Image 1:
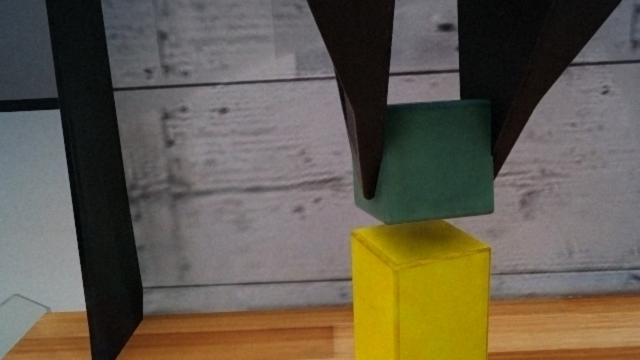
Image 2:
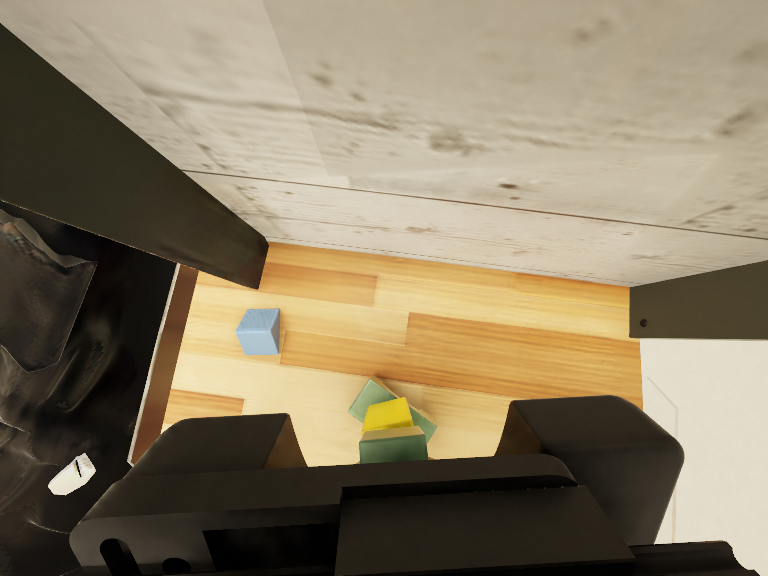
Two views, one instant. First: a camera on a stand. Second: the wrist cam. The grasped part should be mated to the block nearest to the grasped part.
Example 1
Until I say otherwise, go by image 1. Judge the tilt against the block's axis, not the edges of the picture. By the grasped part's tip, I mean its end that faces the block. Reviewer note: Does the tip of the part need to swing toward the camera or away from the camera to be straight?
The tip needs to swing 9° away from the camera.

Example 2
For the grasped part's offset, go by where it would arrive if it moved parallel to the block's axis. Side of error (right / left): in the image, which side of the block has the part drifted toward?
Right

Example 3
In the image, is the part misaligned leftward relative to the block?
No

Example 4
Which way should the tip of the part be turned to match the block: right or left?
Left

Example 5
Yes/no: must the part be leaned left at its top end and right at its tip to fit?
no
